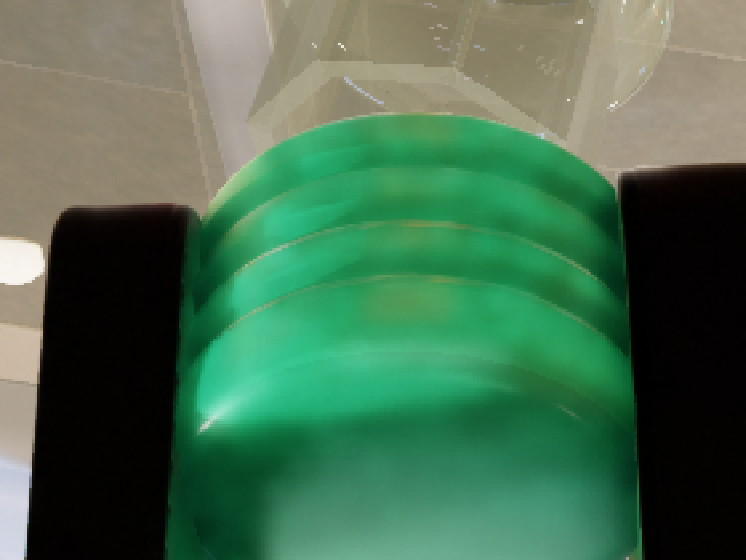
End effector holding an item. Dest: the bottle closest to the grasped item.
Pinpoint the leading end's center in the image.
(424, 268)
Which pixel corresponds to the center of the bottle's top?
(415, 177)
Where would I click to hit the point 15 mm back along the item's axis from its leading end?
(415, 483)
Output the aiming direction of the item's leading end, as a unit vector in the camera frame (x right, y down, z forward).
[-0.02, -0.76, 0.65]
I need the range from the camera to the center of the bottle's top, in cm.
11.4 cm
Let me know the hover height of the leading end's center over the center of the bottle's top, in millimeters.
6 mm
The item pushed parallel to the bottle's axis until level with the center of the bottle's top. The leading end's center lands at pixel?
(448, 182)
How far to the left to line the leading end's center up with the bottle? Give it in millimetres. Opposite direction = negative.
2
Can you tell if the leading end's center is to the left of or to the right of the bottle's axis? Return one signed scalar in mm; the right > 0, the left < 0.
2
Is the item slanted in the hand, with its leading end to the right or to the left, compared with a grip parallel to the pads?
right
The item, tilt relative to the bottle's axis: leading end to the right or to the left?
left
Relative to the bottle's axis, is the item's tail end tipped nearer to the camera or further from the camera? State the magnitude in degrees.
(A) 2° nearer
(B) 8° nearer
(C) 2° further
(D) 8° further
B
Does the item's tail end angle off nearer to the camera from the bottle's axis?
yes
